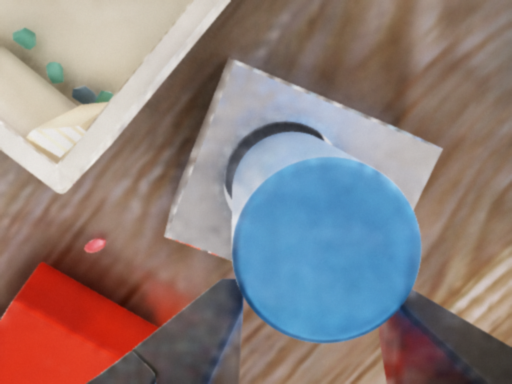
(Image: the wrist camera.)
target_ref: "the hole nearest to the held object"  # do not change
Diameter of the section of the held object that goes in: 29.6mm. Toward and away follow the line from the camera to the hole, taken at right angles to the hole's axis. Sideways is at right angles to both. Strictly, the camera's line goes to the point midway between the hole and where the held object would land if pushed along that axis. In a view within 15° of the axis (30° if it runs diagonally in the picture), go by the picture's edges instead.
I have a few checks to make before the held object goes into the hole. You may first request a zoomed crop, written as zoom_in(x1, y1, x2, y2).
zoom_in(150, 40, 450, 340)
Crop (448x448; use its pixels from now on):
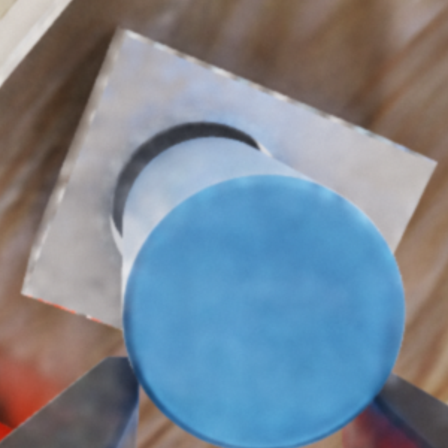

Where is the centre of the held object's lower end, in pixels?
[210, 225]

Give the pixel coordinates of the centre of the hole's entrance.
[200, 211]

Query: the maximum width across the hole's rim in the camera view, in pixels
180 px

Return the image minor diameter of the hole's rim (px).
173 px

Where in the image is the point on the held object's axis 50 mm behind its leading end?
[253, 293]

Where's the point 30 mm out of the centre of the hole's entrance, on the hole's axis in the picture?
[226, 260]

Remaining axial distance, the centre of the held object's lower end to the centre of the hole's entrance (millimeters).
Unclear when looking along the axis: roughly 0 to 10 mm. A side view would settle it.

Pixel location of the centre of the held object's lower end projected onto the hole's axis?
[201, 214]

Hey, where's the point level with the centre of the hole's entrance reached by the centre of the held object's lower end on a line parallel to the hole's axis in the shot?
[209, 222]

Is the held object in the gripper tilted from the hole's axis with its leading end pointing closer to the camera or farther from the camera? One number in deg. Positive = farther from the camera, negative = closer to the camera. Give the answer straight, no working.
5

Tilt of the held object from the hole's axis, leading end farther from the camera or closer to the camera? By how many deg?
Farther, 5 degrees

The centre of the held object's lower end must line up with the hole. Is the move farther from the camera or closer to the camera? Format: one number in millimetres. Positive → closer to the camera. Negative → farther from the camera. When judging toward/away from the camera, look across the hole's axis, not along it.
2.4

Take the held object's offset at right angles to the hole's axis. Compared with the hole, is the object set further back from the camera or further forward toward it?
Further back

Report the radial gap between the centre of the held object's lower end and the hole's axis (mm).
2.4 mm
